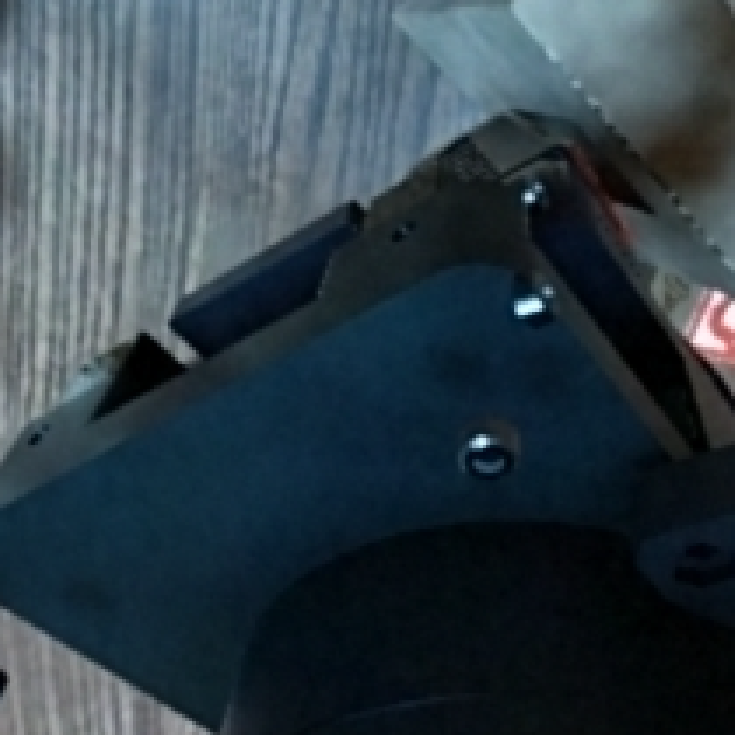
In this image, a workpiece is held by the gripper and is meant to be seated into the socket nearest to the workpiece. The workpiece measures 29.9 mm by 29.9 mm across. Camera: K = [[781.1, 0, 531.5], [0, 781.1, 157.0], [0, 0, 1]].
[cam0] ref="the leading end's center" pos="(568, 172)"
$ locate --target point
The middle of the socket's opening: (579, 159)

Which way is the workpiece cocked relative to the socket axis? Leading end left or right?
Right

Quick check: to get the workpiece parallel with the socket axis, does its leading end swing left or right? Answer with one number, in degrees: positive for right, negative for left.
-7

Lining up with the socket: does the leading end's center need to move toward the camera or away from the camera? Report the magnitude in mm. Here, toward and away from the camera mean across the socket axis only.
Can't tell exactly from this view: somewhere between 2.0 mm toward and 11.0 mm away. A closer look or another angle would help.

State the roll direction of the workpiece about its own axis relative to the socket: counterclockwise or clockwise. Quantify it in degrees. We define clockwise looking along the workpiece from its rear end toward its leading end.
Clockwise, 7 degrees

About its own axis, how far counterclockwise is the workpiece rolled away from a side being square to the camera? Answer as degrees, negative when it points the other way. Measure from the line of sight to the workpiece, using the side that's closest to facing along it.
-35

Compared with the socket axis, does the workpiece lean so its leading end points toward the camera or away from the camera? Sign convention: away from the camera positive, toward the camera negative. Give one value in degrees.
+1
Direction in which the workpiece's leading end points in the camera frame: [0.73, -0.65, 0.23]
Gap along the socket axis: 4.7 mm
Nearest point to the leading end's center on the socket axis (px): (566, 175)
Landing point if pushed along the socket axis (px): (581, 155)
